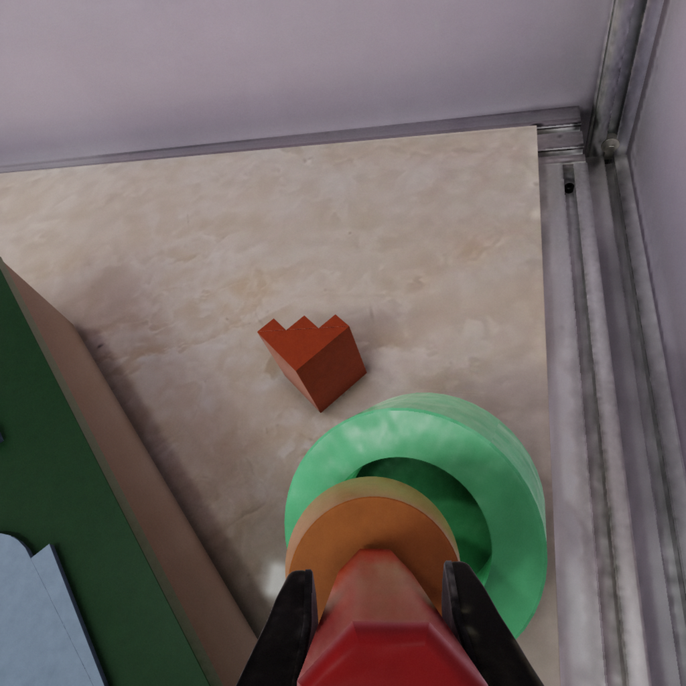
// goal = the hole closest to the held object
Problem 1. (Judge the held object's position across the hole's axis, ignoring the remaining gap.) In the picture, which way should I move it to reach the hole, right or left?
right

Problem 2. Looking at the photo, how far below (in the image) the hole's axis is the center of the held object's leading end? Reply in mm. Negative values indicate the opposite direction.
+1.7

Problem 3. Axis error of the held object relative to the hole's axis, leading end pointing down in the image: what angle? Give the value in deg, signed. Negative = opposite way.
+18

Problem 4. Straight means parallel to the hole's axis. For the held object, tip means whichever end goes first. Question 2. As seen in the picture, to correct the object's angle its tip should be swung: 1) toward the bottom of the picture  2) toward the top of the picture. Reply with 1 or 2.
2
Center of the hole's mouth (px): [404, 540]
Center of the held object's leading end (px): [372, 566]
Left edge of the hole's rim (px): [326, 530]
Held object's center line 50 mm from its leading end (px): [374, 586]
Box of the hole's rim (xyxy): [326, 457, 491, 625]
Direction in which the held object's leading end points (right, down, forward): [0.04, 0.28, 0.96]
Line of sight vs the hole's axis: 25 degrees
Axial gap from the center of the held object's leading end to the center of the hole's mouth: 22.6 mm
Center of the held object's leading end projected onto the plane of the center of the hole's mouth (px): [388, 542]
